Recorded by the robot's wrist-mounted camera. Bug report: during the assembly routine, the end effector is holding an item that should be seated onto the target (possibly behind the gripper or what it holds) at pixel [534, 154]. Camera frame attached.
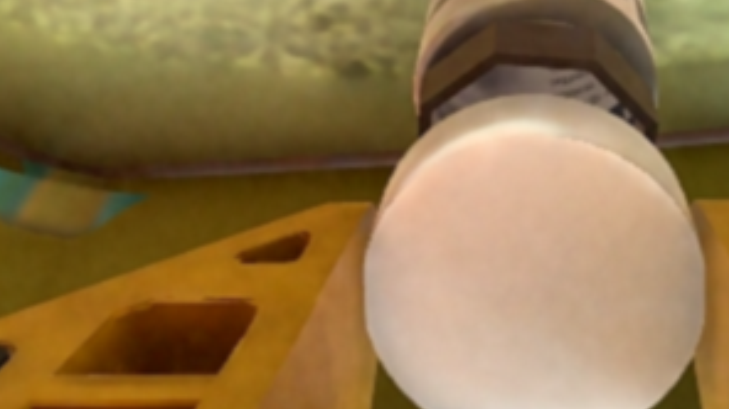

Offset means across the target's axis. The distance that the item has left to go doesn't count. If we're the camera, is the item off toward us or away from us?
away from us
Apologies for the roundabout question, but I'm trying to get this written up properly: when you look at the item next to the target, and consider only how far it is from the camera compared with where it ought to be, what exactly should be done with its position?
Move it closer to the camera
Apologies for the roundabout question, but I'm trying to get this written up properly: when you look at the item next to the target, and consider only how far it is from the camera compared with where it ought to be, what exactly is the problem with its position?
It's too far from the camera
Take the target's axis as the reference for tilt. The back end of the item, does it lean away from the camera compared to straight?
No
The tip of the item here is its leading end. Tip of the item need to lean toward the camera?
Yes
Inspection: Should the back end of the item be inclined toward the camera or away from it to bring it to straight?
The back end should be inclined 14° away from the camera.
